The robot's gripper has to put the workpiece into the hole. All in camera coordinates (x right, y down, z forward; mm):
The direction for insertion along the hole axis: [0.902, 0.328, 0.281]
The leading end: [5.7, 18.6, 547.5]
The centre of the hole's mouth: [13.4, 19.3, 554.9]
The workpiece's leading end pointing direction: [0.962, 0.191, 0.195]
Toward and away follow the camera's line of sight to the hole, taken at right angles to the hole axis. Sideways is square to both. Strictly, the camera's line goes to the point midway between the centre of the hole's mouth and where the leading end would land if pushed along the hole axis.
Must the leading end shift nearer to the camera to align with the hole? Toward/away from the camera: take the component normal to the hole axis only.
no

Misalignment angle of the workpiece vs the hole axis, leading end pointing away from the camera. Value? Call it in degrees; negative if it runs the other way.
-5.2

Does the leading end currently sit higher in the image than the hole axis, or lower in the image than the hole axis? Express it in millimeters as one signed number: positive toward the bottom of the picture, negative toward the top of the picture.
2

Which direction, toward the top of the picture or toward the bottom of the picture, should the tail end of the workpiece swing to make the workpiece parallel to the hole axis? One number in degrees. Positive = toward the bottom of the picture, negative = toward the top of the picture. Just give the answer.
-8.5
